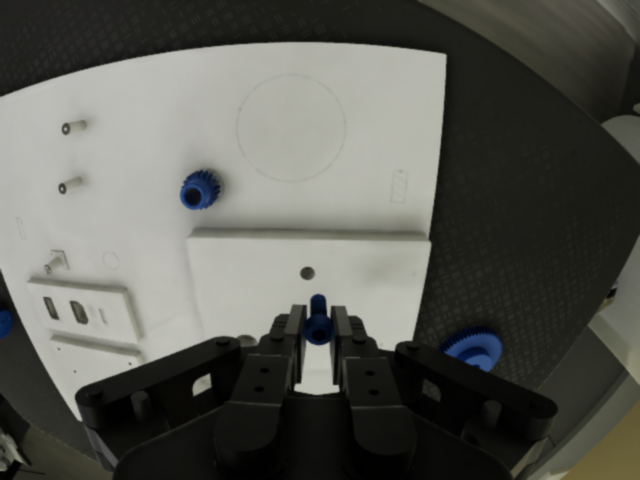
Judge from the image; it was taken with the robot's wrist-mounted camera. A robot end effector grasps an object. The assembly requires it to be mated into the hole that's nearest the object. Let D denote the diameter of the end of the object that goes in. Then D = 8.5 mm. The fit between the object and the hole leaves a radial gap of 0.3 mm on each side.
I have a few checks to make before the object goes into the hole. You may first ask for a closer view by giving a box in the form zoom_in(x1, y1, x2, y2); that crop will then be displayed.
zoom_in(250, 230, 360, 340)
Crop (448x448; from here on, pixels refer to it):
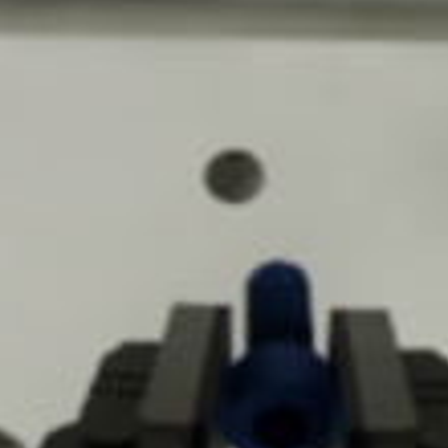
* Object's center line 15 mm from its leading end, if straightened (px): x=277, y=355
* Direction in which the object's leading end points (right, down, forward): [-0.02, -0.40, 0.91]
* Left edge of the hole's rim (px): x=204, y=177
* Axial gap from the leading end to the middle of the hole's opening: 32 mm
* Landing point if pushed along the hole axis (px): x=277, y=164
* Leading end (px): x=277, y=285
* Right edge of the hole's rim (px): x=264, y=178

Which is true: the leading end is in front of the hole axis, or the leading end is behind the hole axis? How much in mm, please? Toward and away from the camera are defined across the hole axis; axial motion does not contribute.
3 mm in front

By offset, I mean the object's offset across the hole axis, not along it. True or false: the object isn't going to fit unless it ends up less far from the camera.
False
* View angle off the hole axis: 30°
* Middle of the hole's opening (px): x=234, y=177
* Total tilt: 1°
